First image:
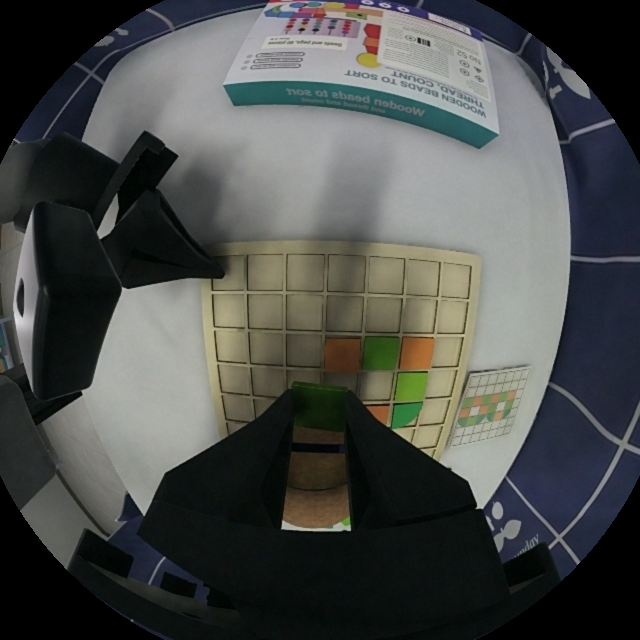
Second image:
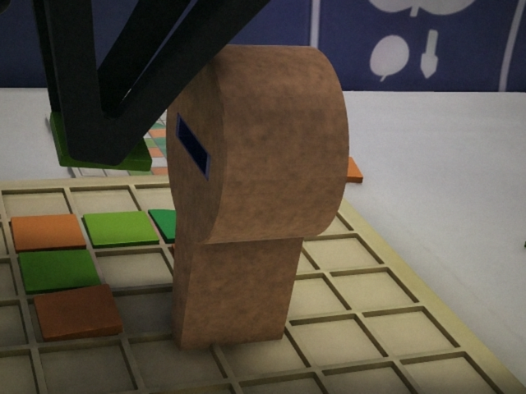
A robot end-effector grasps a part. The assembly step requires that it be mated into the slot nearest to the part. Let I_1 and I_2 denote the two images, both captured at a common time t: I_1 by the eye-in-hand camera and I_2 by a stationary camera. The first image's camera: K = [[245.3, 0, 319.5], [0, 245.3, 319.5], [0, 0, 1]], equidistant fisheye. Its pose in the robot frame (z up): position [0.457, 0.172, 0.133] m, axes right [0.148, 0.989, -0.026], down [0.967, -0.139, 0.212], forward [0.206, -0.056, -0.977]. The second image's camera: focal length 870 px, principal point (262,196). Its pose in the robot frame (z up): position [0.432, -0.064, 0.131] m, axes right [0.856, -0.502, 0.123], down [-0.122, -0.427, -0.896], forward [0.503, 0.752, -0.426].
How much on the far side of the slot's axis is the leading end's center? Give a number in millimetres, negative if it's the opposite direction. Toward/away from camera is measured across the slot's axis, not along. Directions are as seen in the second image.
2.8
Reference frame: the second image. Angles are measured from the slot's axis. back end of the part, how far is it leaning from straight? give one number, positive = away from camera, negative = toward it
-2°
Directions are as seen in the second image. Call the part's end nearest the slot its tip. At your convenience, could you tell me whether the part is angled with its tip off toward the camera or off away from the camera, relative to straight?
Away
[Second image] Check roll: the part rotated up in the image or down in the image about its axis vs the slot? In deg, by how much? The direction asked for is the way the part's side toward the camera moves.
7° down
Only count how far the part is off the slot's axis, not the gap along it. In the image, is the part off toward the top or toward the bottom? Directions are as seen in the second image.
Top
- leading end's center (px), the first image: (318,427)
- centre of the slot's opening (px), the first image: (313,448)
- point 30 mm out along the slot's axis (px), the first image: (313,402)
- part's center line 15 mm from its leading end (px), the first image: (319,405)
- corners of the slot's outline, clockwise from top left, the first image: (287,442), (339,444), (340,452), (285,450)
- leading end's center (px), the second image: (143,143)
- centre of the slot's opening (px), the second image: (192,145)
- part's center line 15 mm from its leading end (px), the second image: (93,139)
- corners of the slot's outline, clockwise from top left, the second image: (180,117), (207,154), (205,175), (178,136)
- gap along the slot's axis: 14.5 mm
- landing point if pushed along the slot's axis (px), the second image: (189,142)
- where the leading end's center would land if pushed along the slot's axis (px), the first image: (318,447)
